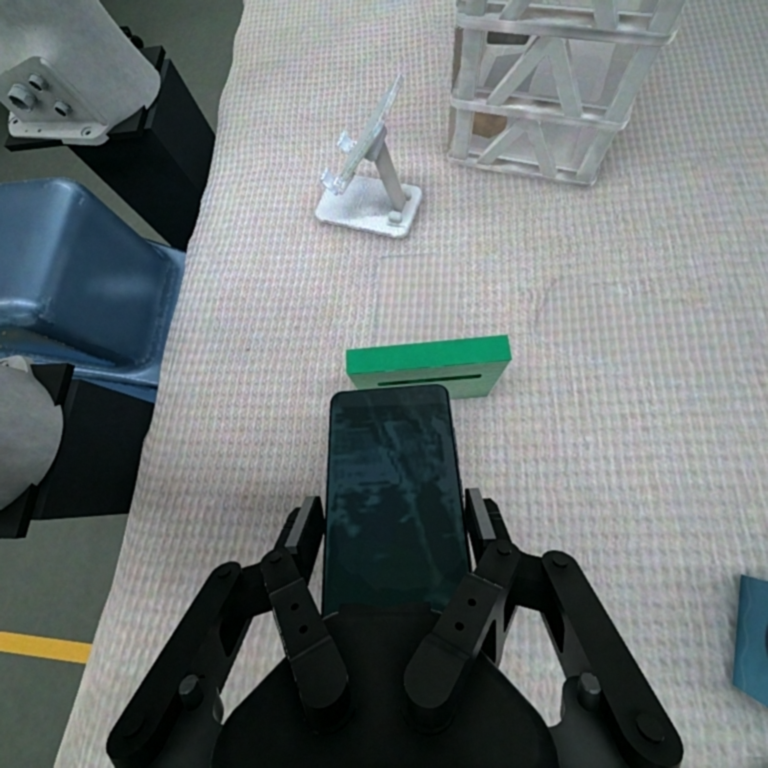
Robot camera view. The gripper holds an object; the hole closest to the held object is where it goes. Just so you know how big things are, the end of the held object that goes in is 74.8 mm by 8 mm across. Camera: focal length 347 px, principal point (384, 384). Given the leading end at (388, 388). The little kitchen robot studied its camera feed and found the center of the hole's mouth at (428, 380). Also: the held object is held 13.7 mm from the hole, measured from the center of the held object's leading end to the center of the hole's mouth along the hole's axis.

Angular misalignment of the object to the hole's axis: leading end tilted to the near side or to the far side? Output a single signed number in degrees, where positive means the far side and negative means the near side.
10
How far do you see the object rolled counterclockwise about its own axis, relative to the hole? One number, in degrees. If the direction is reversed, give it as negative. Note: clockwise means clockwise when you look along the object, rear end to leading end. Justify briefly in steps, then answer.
Across its leading end, its midline runs from (336, 392) to (442, 384)
Matched to the hole, that would run from (336, 392) to (442, 383)
So it's rolled about 1° clockwise
Answer: -1
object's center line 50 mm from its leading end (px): (391, 466)
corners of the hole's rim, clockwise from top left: (376, 382), (482, 373), (480, 377), (378, 386)
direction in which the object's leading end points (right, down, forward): [-0.03, -0.89, 0.46]
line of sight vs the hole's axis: 72°
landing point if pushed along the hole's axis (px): (387, 368)
